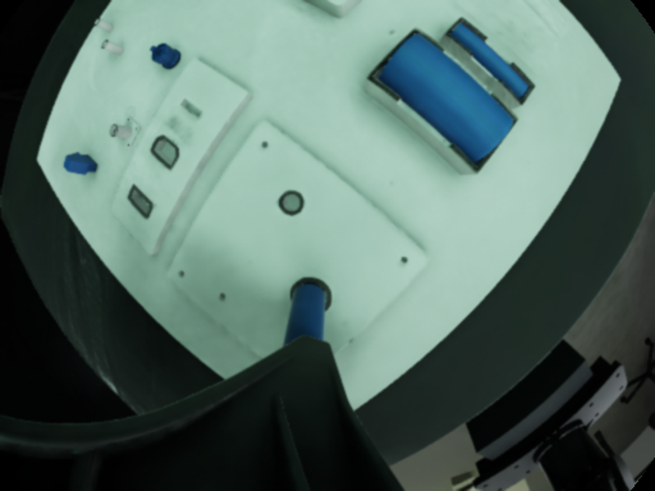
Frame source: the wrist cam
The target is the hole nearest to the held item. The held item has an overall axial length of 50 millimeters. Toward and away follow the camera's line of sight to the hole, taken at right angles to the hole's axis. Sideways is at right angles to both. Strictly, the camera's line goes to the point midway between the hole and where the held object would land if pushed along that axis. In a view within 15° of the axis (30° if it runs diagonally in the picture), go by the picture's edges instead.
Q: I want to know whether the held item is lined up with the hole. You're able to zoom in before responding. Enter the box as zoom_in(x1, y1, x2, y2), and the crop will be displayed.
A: zoom_in(260, 220, 390, 350)
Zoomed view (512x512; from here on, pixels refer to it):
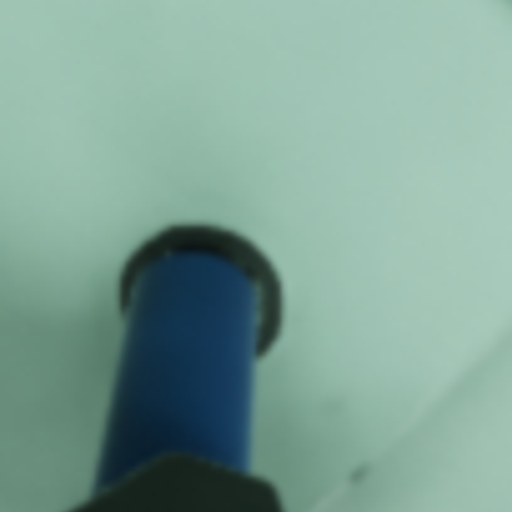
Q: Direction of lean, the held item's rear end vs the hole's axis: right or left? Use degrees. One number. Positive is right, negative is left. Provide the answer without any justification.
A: +9
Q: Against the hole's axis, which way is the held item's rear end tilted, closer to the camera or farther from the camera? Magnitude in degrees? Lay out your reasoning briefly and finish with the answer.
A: If it were straight, the held item would be seen about 26° from end-on
It's seen about 38° from end-on
Its rear end leans 38 - 26 = 12° farther from the camera, so its leading end points closer to the camera
=> farther, 12°
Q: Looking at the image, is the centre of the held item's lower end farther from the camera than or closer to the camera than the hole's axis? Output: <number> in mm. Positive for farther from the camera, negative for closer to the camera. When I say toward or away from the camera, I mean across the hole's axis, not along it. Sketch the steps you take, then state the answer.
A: Leading end at (194, 298), hole at (202, 302)
Gap along the axis ≈ 8.0 mm
Pushed straight in, it lands at (204, 274)
Its miss has a component of 26.5 px closer to the camera
Scale that way ≈ 6.76 px/mm
Offset = 26.5 / 6.76 = 3.9 mm
=> -3.9
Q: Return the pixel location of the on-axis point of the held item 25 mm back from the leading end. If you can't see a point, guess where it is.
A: (177, 440)
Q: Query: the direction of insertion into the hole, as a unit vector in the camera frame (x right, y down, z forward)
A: [0.10, -0.22, 0.97]
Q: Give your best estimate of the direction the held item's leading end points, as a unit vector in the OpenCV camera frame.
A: [0.02, -0.46, 0.89]
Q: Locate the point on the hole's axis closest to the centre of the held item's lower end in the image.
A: (192, 327)
